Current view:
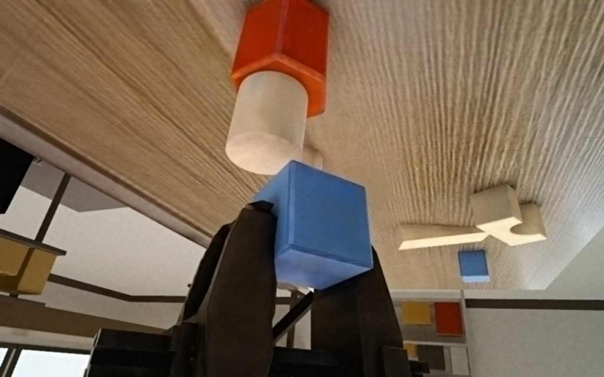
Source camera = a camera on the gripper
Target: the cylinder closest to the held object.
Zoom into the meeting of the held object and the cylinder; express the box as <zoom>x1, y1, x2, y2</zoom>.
<zoom>140, 0, 480, 340</zoom>
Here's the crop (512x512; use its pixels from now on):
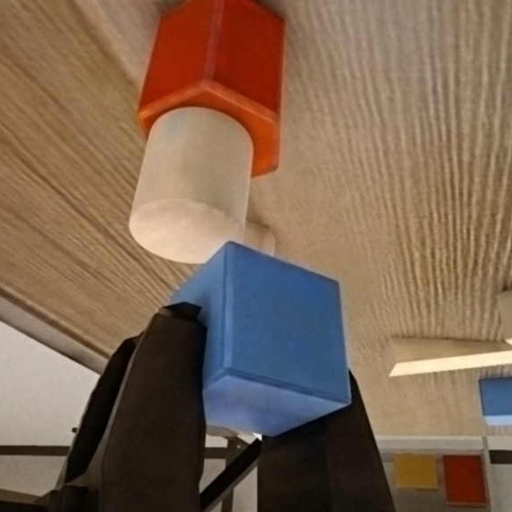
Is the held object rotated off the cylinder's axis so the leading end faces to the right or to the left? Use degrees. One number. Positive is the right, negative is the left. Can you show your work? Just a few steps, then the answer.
Leading end at (252, 288)
20 mm back along its center line: (252, 369)
If it were straight, that would be at (245, 372)
The difference has a component of 5.8 px to the right
At about 4.71 px/mm, that's 5.8 / 4.71 = 1.2 mm
Its rear end leans asin(1.2 / 20) = 3° that way, so its leading end points to the left
Answer: -3
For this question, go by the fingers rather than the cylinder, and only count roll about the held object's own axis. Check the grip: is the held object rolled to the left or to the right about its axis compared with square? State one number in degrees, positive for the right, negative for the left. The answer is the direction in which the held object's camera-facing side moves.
-1
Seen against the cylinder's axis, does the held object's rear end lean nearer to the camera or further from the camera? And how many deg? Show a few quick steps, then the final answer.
Leading end at (252, 288)
20 mm back along its center line: (252, 369)
If it were straight, that would be at (245, 372)
The difference has a component of 2.6 px nearer to the camera
At about 1.54 px/mm, that's 2.6 / 1.54 = 1.7 mm
Its rear end leans asin(1.7 / 20) = 5° that way, so its leading end points further from the camera
Answer: Nearer, 5°
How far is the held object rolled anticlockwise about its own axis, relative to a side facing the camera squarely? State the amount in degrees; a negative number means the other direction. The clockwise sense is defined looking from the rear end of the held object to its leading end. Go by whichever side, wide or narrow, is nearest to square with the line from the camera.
-33
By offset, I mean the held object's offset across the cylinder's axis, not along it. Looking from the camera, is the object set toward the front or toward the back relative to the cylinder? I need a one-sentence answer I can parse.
It is set toward the front.
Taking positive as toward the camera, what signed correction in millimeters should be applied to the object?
-5.2 mm
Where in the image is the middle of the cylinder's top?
(186, 236)
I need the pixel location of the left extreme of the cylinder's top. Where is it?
(128, 228)
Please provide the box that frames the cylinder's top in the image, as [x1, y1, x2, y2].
[128, 201, 243, 264]
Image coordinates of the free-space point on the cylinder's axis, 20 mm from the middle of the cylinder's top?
(175, 308)
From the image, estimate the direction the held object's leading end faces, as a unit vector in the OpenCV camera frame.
[0.01, -0.85, 0.53]
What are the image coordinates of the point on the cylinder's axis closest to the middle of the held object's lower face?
(177, 290)
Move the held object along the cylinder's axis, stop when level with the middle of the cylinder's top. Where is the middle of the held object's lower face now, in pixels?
(257, 233)
